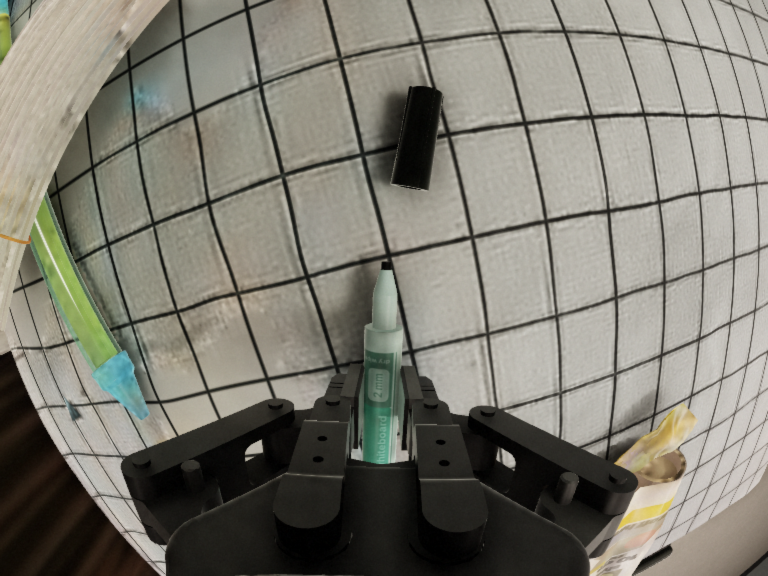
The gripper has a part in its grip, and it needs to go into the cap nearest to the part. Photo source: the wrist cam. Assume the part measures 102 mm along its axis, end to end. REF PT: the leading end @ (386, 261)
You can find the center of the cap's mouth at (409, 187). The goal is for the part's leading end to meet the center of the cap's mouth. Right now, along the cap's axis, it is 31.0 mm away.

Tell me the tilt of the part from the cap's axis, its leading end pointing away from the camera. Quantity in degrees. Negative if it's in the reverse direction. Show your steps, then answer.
If it were straight, the part would be seen about 99° from end-on
It's seen about 95° from end-on
Its tail end leans 99 - 95 = 4° toward the camera, so its leading end points away from the camera
=> 4
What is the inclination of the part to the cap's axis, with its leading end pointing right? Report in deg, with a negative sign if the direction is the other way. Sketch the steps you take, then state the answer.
Leading end at (386, 261)
50 mm back along its center line: (382, 376)
If it were straight, that would be at (367, 371)
The difference has a component of 15.6 px right
At about 2.27 px/mm, that's 15.6 / 2.27 = 6.9 mm
Its tail end leans asin(6.9 / 50) = 8° that way, so its leading end points left
=> -8
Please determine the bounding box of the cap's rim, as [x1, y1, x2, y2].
[397, 185, 422, 190]
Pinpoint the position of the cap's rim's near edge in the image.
(410, 187)
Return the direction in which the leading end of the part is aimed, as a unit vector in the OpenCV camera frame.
[0.04, -0.99, -0.16]
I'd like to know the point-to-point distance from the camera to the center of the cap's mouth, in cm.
14.3 cm
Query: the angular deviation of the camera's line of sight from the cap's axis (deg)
87 deg
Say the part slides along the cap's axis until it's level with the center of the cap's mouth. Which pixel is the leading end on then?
(399, 185)
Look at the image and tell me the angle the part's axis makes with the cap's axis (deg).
9 deg
